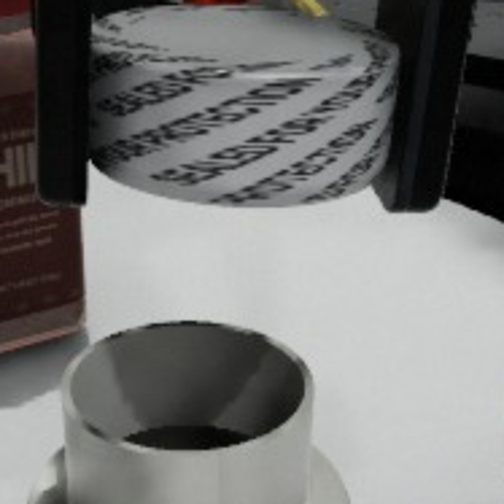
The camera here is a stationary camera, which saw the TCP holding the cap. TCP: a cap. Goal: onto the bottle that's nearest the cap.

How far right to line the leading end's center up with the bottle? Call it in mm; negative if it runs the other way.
-6.0

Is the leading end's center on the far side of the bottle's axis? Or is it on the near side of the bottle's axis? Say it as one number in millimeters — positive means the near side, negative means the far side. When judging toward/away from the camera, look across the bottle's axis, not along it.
-14.0

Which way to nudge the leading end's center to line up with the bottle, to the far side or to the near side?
Near side

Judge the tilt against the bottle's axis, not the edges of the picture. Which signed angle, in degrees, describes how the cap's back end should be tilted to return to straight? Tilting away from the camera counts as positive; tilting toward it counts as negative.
-3°

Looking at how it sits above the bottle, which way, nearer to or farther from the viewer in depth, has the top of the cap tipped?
Away from the viewer

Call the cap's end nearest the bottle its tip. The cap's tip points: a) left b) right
a

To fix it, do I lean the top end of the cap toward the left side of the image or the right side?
Left side

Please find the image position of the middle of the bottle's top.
(187, 382)

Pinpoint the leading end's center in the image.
(233, 158)

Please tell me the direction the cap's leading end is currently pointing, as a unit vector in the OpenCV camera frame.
[-0.04, 0.89, 0.44]

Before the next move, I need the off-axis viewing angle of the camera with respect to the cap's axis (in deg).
72

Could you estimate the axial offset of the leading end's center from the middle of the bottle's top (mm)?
26.1

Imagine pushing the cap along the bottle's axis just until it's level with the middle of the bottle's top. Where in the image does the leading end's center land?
(230, 330)

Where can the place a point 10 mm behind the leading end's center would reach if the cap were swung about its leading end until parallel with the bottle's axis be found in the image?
(234, 83)

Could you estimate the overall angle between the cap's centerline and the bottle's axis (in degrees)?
5
